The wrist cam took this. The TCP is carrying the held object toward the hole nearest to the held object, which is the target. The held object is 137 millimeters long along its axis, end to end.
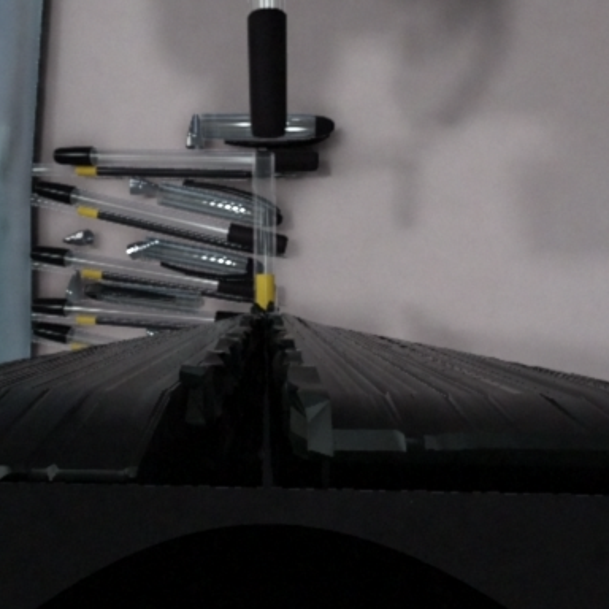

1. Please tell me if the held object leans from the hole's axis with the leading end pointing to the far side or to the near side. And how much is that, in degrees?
far side, 18°

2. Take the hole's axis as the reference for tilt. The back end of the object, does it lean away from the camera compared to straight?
No

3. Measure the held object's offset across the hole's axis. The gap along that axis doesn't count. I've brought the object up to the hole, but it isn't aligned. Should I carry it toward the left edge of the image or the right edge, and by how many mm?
The right edge, 2 mm

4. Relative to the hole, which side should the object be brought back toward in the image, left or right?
Right

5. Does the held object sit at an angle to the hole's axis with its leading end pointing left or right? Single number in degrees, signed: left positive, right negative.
-1
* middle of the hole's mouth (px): (268, 136)
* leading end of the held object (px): (263, 154)
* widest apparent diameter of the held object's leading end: 21 px
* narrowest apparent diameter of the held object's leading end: 7 px
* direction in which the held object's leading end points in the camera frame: [-0.01, -1.00, 0.07]
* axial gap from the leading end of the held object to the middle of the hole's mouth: 4 mm
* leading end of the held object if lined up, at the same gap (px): (269, 154)
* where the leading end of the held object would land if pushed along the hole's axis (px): (262, 137)
